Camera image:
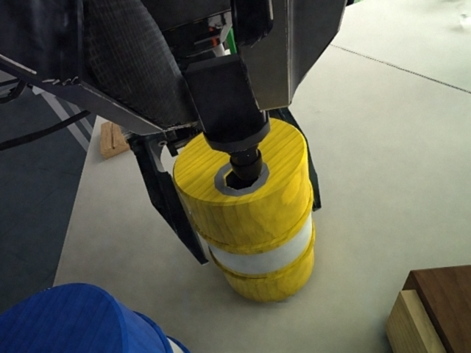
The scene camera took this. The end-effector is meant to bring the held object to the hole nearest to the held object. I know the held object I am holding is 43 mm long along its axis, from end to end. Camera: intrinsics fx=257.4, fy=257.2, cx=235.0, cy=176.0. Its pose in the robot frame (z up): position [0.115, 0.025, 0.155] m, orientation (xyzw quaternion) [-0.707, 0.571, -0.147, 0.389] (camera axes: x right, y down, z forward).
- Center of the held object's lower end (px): x=249, y=171

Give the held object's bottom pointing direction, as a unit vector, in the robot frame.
[0.02, 0.00, -1.00]
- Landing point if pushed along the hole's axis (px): x=250, y=174
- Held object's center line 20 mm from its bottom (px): x=237, y=129

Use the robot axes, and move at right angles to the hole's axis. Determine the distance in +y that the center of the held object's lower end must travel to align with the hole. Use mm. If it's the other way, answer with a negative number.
+3.5

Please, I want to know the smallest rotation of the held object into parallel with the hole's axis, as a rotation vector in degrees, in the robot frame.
[0, 1, 0]
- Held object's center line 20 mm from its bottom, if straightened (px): x=237, y=128
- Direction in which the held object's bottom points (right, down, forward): [0.24, 0.70, 0.67]
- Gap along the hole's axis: 1.3 mm

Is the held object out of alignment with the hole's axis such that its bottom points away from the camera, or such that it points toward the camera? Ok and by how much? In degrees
1 degree away
